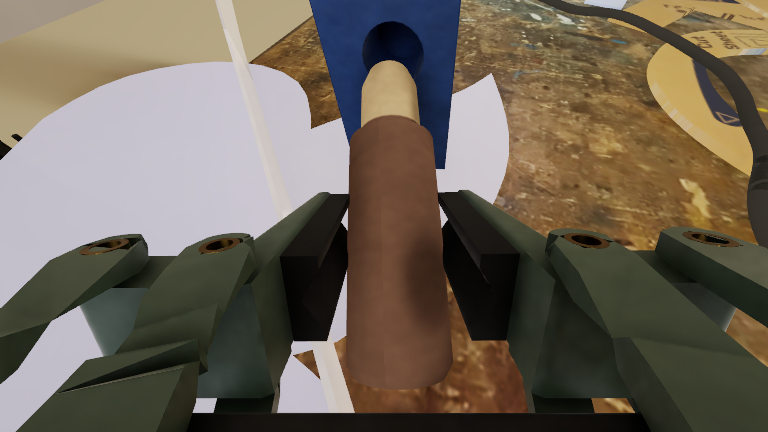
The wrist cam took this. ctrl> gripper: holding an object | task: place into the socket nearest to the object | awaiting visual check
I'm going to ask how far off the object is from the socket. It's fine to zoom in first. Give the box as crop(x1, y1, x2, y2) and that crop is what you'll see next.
crop(190, 0, 540, 350)
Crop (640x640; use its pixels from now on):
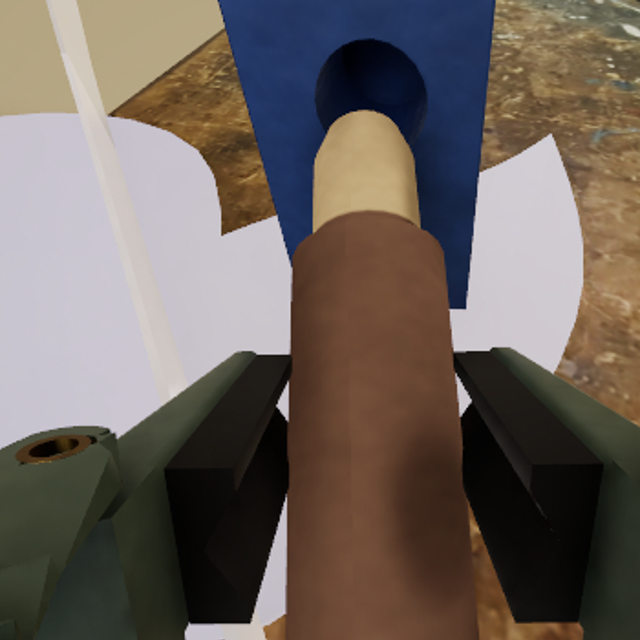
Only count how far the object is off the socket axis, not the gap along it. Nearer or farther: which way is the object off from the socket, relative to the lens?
Farther
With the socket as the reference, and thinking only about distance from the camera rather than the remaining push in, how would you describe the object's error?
Further from the camera than the target
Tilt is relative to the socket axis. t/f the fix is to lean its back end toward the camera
true
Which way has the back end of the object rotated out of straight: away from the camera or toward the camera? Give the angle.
Away from the camera, 14°
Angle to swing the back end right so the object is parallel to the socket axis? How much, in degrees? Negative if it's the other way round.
-18
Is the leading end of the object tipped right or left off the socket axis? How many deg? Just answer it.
Left, 18°
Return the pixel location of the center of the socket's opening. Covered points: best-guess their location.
(370, 105)
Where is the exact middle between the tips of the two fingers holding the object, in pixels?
(372, 402)
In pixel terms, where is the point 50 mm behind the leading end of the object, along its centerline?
(370, 326)
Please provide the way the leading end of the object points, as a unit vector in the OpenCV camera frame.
[-0.03, -0.96, 0.27]
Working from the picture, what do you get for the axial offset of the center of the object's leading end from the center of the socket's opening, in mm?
8.5 mm
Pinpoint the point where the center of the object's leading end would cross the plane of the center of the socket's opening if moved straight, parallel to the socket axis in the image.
(369, 120)
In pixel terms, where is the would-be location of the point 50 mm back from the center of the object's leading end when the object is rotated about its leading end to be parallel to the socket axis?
(312, 274)
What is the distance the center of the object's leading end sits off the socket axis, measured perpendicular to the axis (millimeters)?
3.6 mm
